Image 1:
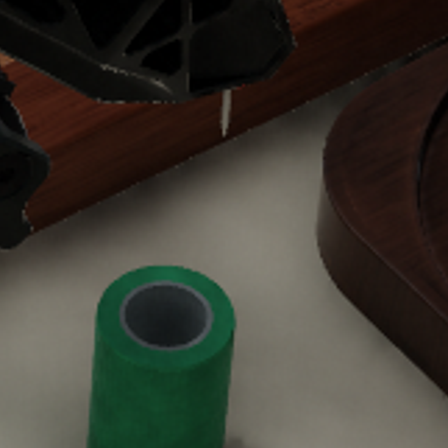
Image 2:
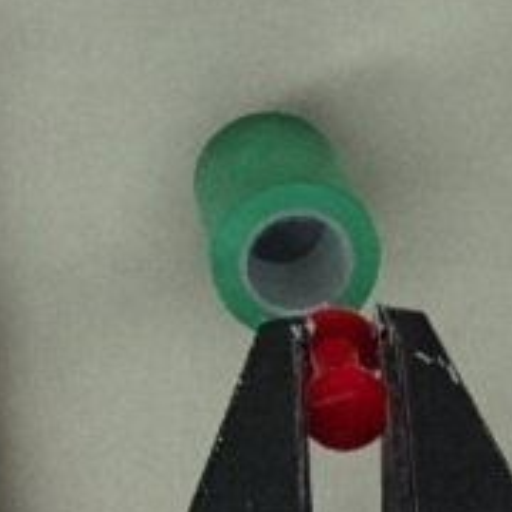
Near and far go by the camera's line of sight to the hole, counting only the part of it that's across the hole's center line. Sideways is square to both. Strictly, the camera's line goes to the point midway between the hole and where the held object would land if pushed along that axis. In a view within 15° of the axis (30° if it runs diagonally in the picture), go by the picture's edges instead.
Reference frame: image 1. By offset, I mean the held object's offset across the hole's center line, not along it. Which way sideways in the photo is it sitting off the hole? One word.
right
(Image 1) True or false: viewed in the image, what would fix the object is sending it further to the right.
False
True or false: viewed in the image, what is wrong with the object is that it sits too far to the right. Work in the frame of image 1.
True
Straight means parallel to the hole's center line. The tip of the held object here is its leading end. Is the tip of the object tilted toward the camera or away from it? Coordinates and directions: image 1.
toward
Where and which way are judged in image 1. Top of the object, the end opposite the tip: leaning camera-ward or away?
Away
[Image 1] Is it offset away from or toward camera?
Away
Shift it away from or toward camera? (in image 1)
Toward
